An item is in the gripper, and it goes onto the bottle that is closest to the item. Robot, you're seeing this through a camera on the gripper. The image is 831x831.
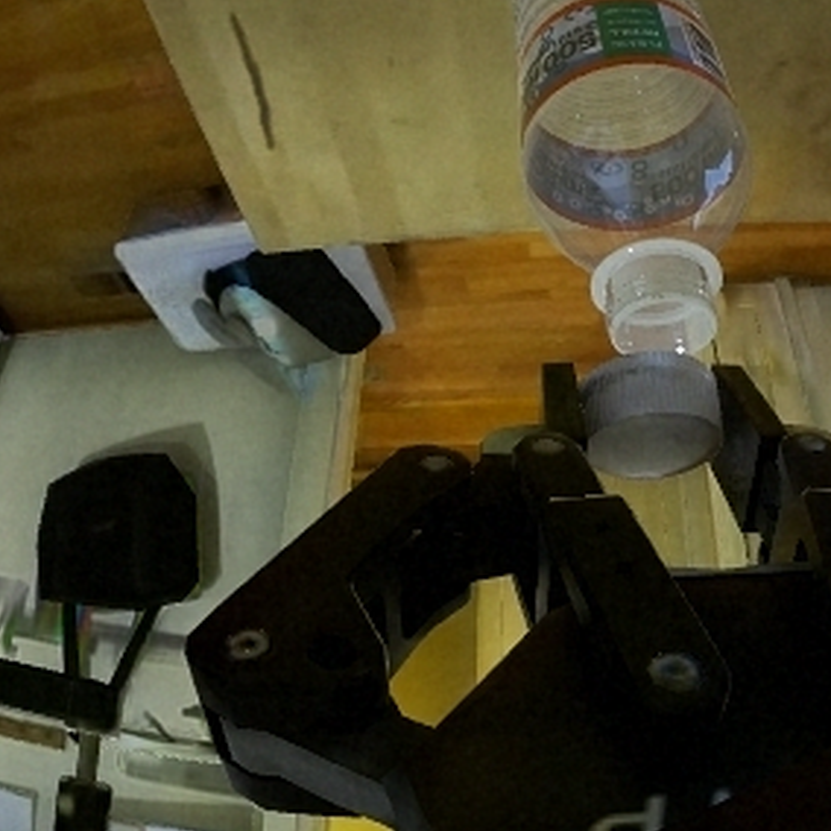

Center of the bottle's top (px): (664, 332)
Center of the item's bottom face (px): (646, 390)
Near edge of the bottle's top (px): (660, 298)
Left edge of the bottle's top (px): (610, 339)
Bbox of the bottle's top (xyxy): [610, 298, 717, 362]
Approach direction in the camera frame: [0.02, -0.83, 0.55]
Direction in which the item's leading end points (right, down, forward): [0.02, -0.82, 0.56]
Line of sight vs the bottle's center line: 55 degrees
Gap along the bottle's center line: 16.1 mm
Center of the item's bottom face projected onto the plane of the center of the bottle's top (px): (639, 329)
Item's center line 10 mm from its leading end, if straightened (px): (650, 430)

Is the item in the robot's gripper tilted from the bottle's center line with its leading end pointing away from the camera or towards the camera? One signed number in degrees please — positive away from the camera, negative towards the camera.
1
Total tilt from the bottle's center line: 1 degree
